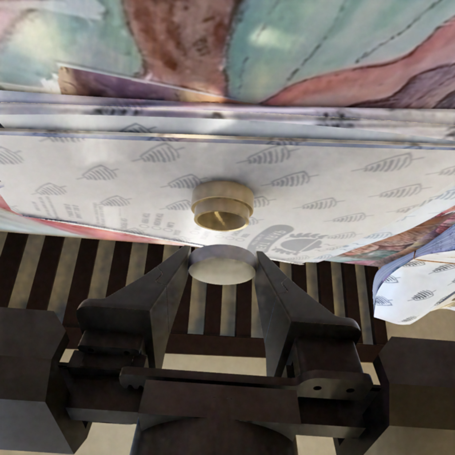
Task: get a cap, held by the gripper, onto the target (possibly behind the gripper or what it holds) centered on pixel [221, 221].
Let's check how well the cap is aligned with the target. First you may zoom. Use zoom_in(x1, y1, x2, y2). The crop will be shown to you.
zoom_in(160, 200, 280, 320)
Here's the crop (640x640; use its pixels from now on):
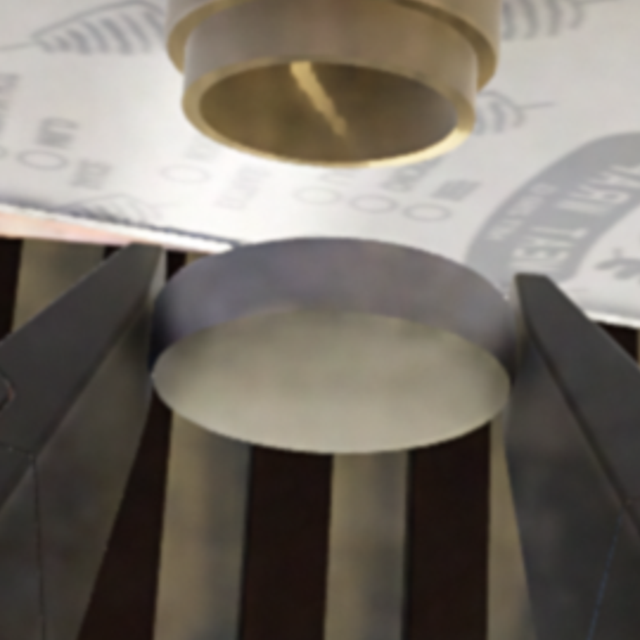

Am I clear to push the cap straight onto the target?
Not yet. Swing the cap's tail end 9 deg away from the camera, pivoting on its leading end. Shift the cap 1.9 mm left. Then push it straight on.
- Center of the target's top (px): (328, 116)
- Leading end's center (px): (334, 318)
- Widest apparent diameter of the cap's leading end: 362 px
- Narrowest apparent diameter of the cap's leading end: 154 px
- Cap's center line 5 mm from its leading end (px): (332, 361)
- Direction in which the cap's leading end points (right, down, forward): [0.03, -0.86, 0.51]
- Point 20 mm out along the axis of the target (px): (318, 284)
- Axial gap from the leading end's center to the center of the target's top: 23.8 mm
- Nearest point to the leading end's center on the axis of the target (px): (317, 317)
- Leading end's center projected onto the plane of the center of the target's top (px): (344, 117)
